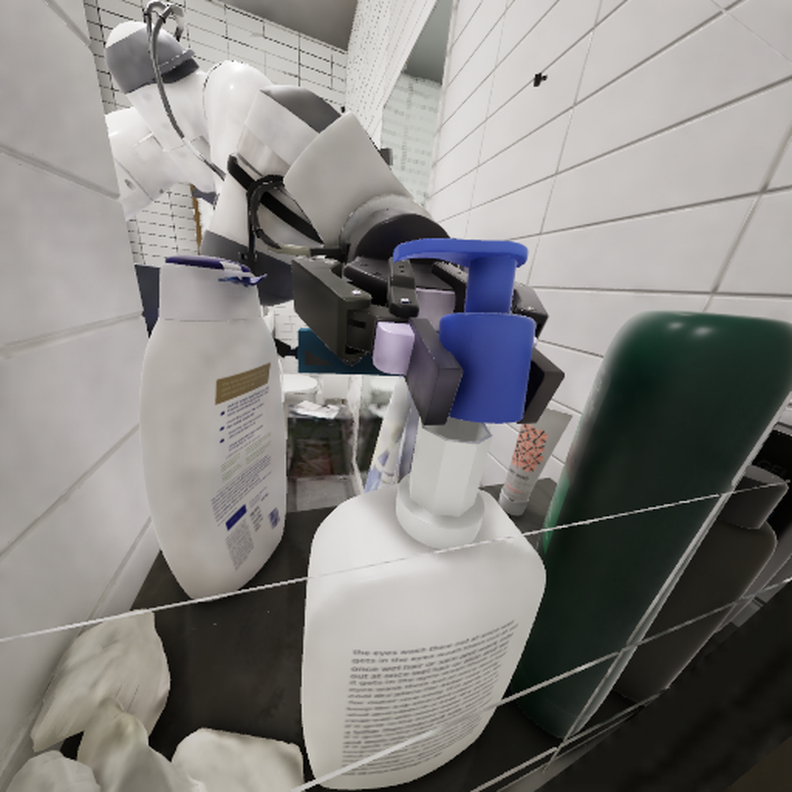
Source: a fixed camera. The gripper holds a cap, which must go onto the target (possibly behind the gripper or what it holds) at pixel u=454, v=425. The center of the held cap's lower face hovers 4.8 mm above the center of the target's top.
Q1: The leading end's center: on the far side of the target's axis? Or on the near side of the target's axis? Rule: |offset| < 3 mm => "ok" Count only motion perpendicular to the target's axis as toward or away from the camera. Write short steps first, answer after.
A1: Leading end at (475, 411), target at (454, 425)
Gap along the axis ≈ 4.8 mm
Pushed straight on, it lands at (472, 423)
Its miss has a component of 5.8 px to the far side
Scale that way ≈ 1.17 px/mm
Offset = 5.8 / 1.17 = 5.0 mm
Answer: Far side
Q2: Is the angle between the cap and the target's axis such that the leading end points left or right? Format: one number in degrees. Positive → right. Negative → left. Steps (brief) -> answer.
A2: Leading end at (475, 411)
50 mm back along its center line: (493, 255)
If it were straight, that would be at (513, 250)
The difference has a component of 18.4 px left
At about 3.52 px/mm, that's 18.4 / 3.52 = 5.2 mm
Its tail end leans asin(5.2 / 50) = 6° that way, so its leading end points right
Answer: +6
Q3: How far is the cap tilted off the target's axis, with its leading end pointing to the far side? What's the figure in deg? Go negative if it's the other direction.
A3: -8
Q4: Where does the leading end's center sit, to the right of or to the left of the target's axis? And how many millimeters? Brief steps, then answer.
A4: Leading end at (475, 411), target at (454, 425)
Gap along the axis ≈ 4.8 mm
Pushed straight on, it lands at (472, 423)
Its miss has a component of 16.6 px right
Scale that way ≈ 2.98 px/mm
Offset = 16.6 / 2.98 = 5.6 mm
Answer: Right, 5.6 mm
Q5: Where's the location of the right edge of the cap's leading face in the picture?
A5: (523, 416)
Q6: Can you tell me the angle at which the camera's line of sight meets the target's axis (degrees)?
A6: 66 degrees
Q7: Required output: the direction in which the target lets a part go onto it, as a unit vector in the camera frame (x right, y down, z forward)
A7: [-0.12, 0.93, 0.35]
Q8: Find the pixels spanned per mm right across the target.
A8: 3.0
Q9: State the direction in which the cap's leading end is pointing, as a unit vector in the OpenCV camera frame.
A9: [-0.06, 0.98, 0.20]
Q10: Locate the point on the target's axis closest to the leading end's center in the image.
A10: (457, 412)
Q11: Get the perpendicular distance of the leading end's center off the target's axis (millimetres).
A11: 7.4 mm
